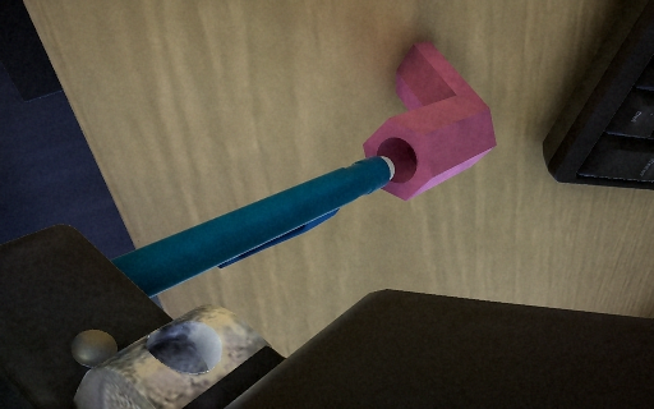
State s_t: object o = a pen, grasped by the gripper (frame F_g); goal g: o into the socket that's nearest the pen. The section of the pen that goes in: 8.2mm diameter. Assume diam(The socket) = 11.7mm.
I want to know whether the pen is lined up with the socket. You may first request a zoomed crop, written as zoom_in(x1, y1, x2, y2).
zoom_in(340, 80, 470, 210)
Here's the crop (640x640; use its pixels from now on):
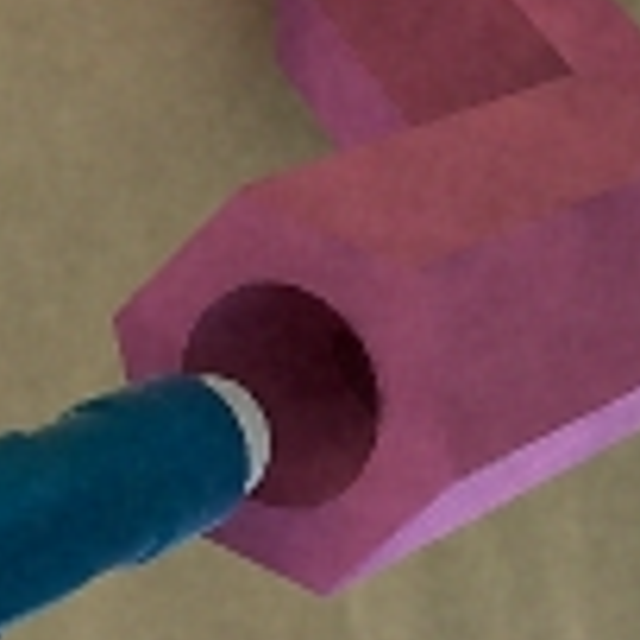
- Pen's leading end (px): [221, 434]
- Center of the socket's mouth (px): [278, 396]
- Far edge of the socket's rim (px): [191, 434]
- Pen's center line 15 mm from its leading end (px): [53, 508]
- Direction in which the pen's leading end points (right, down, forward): [0.59, -0.27, 0.76]
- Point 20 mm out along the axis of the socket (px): [53, 494]
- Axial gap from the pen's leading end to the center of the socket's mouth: 2 mm
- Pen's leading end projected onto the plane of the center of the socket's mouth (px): [243, 424]
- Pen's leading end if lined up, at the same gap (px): [256, 406]

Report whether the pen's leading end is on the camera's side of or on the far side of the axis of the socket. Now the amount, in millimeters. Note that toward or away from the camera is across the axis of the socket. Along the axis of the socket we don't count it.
Far side, 3 mm

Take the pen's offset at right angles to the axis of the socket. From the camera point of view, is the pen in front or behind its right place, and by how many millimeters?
Behind, 3 mm
